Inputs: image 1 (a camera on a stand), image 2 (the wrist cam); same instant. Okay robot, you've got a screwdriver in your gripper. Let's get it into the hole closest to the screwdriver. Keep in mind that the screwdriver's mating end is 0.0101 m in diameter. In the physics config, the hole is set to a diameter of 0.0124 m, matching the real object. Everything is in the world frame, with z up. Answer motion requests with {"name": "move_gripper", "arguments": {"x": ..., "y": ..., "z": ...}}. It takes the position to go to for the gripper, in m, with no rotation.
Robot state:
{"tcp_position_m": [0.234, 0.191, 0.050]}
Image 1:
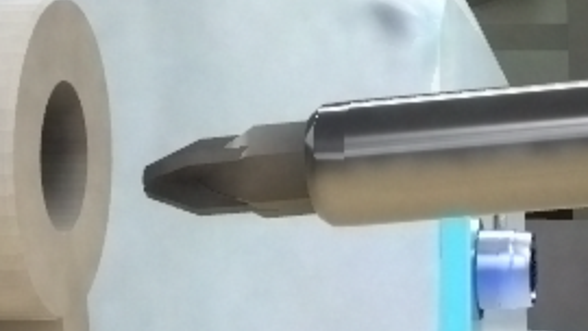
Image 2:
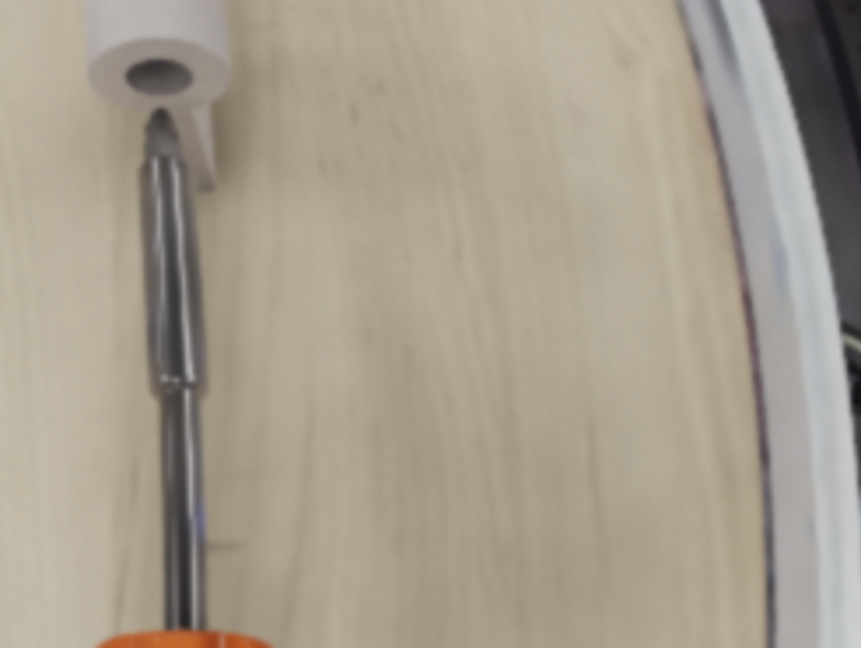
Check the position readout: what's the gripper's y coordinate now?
0.191 m
